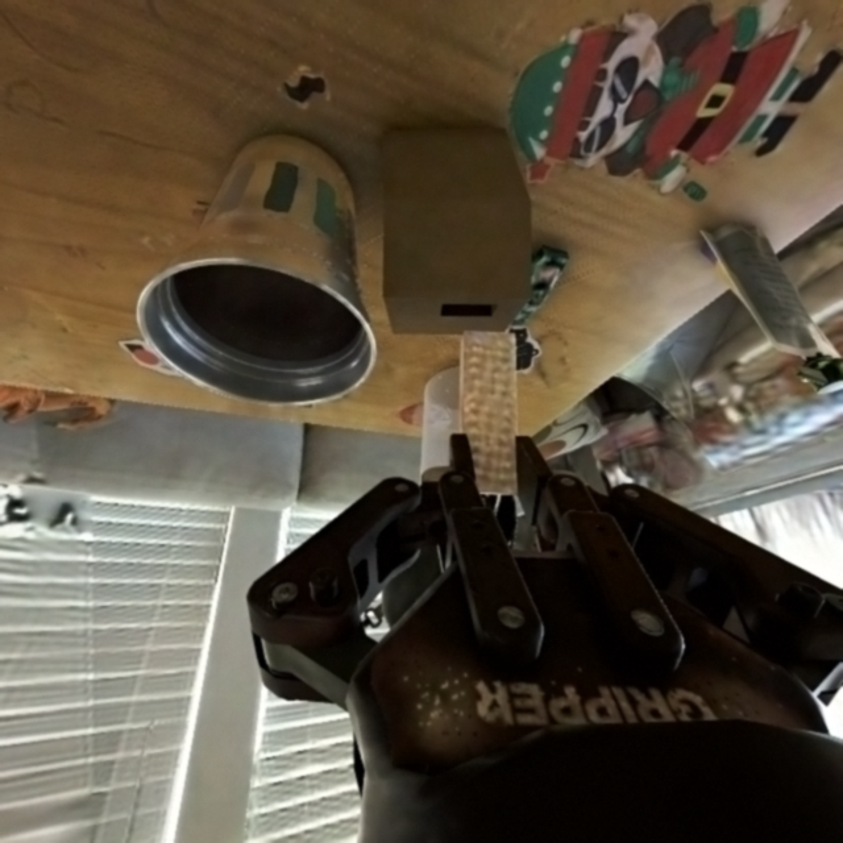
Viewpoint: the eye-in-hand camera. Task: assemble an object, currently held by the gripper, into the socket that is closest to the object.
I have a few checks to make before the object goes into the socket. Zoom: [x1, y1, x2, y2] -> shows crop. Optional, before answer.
[370, 220, 650, 500]
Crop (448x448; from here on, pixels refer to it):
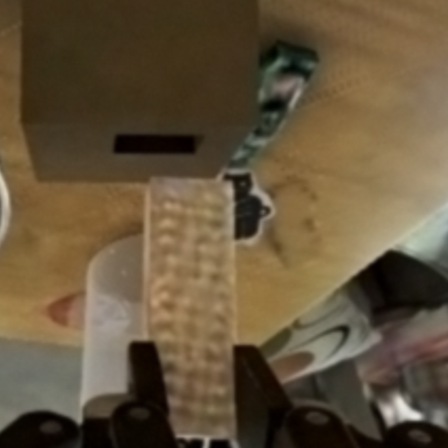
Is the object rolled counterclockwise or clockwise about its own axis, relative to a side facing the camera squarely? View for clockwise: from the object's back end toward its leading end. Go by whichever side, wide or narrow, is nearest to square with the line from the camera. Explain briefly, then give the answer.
Across its leading end, its midline runs from (147, 186) to (227, 190)
Square to the camera, that would run from (147, 190) to (228, 187)
So it's rolled about 11° clockwise
Final answer: Clockwise
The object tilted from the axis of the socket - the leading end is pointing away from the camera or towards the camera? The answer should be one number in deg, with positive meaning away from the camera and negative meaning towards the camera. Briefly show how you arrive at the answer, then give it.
If it were straight, the object would be seen about 75° from end-on
It's seen about 65° from end-on
Its back end leans 75 - 65 = 10° towards the camera, so its leading end points away from the camera
Final answer: 10
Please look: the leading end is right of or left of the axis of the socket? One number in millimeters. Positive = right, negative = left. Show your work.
Leading end at (187, 188), socket at (157, 144)
Gap along the axis ≈ 14.4 mm
Pushed straight in, it lands at (187, 142)
Its miss has a component of 30.3 px right
Scale that way ≈ 3.29 px/mm
Offset = 30.3 / 3.29 = 9.2 mm
Final answer: 9.2
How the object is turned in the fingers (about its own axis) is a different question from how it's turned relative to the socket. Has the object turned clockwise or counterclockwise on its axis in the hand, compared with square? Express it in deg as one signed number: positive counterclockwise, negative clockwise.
-1
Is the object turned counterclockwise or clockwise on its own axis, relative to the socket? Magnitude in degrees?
Clockwise, 1°
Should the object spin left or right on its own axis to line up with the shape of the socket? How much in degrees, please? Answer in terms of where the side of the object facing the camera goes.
Left, 1°
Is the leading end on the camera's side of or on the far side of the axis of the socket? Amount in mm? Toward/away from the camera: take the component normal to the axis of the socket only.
Camera's side, 1.1 mm
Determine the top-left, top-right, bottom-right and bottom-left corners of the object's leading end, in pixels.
(150, 175), (233, 179), (221, 200), (144, 197)
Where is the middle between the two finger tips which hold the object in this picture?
(188, 374)
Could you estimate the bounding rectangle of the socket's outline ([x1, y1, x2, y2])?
[112, 134, 205, 154]
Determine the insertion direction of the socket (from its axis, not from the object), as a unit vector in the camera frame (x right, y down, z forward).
[0.01, -1.00, 0.05]
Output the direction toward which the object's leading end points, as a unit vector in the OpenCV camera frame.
[0.04, -0.97, 0.22]
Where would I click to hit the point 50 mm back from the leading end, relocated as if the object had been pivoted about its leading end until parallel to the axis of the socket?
(187, 352)
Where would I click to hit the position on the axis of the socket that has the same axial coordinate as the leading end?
(156, 190)
